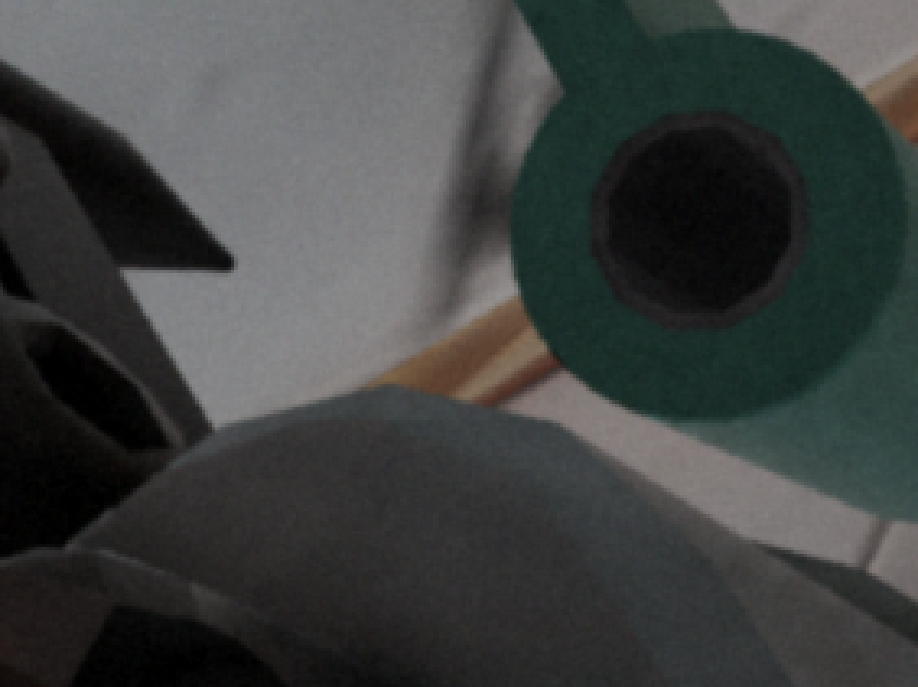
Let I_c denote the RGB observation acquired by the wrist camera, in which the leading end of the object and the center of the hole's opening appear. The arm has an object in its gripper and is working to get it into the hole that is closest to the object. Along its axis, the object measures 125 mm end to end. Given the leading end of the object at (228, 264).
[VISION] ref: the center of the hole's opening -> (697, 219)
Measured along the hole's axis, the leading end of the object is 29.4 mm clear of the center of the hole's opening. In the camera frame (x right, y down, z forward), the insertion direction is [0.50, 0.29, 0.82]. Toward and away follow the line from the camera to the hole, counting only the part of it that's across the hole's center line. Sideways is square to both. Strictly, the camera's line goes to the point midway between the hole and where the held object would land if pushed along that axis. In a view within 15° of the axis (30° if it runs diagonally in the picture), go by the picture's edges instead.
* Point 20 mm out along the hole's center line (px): (590, 146)
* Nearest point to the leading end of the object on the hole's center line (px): (531, 105)
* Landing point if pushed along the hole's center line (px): (433, 349)
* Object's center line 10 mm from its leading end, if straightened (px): (140, 227)
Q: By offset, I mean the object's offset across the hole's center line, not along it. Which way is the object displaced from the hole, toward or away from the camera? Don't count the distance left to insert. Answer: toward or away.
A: away
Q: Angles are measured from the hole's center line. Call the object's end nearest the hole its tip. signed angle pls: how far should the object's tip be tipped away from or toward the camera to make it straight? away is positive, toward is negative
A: +8.4°
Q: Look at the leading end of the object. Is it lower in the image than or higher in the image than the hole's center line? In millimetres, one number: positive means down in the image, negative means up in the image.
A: 15.3
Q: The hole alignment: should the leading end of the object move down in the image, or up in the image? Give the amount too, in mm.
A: Up, 15.3 mm
